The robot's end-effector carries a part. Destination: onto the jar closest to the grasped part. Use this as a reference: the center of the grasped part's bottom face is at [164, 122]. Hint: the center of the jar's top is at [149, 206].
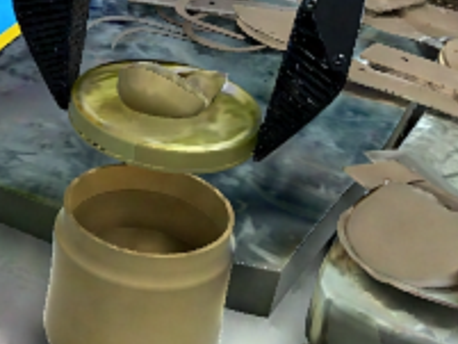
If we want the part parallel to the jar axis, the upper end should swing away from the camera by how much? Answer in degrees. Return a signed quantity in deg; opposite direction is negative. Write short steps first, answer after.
Lower end at [164, 122]
30 mm back along its center line: [175, 59]
If it were straight, that would be at [174, 60]
The difference has a component of 0.5 px away from the camera
At about 1.05 px/mm, that's 0.5 / 1.05 = 0.5 mm
Its upper end leans asin(0.5 / 30) = 1° that way, so its lower end points toward the camera
=> -1
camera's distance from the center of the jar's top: 51.2 cm
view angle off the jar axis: 57 degrees
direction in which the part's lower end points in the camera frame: [-0.14, 0.80, 0.59]
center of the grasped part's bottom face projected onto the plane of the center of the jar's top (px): [151, 206]
